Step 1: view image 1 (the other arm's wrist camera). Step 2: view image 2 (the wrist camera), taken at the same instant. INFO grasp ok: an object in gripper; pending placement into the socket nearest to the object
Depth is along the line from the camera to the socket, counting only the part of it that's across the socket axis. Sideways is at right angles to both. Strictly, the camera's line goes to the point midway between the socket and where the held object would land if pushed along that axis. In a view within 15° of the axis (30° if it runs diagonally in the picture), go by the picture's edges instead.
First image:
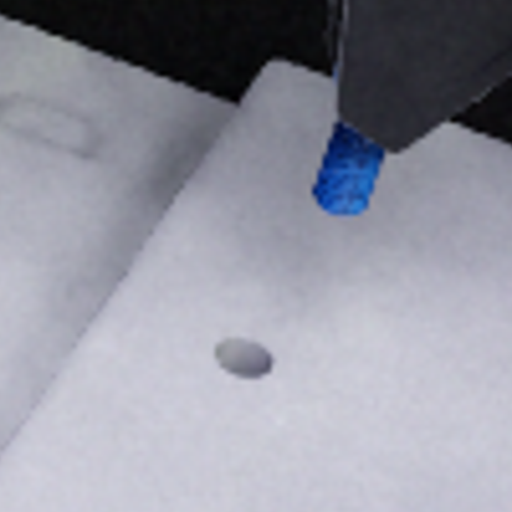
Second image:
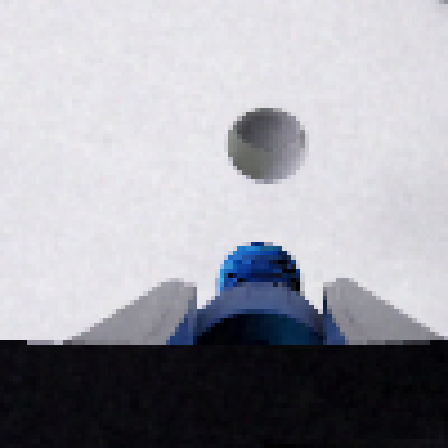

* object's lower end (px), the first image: [339, 200]
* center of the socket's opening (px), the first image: [244, 356]
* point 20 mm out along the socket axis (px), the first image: [281, 256]
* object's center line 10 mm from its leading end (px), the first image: [358, 144]
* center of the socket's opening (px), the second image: [267, 145]
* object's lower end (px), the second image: [259, 278]
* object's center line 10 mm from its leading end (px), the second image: [258, 310]
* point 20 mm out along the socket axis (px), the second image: [265, 196]
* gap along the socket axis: 0.0317 m
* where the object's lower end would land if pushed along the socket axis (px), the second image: [264, 186]
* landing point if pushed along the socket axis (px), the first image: [276, 362]

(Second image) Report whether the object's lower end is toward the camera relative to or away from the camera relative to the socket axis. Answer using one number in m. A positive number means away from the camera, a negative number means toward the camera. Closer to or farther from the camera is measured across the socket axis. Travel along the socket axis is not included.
0.0051

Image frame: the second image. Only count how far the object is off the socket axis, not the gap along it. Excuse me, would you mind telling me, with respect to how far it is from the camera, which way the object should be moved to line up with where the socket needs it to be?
Nearer the camera

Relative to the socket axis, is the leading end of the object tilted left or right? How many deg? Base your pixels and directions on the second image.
0°

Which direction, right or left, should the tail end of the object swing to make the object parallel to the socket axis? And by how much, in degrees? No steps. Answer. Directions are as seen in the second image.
0°
